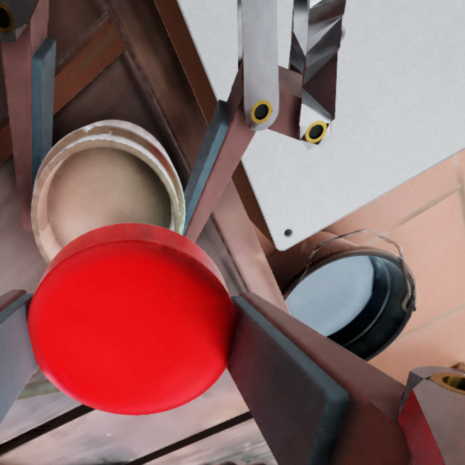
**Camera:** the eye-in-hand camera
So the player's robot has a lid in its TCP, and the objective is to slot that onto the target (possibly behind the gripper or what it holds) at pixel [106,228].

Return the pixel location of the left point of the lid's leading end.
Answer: [37, 306]

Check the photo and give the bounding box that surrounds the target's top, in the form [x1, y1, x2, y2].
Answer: [31, 139, 180, 297]

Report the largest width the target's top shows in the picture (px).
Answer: 160 px

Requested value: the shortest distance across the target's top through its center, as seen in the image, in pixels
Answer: 146 px

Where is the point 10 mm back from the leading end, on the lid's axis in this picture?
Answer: [132, 340]

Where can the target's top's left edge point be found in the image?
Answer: [30, 215]

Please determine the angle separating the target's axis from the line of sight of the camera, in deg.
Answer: 16°

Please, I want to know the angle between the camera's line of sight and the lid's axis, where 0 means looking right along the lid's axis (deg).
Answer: 32°

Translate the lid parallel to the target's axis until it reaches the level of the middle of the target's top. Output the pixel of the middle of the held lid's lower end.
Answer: [134, 276]

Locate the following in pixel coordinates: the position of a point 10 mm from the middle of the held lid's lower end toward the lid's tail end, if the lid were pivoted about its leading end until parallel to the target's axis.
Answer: [132, 338]

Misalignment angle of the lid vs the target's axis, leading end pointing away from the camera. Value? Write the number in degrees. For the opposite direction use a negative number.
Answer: -4

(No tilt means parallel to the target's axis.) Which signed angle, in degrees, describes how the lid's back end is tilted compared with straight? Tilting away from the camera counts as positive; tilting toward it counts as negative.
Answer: +4°

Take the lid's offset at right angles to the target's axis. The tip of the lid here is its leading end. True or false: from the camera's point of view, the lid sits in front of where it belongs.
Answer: False

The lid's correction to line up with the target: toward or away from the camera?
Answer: Toward
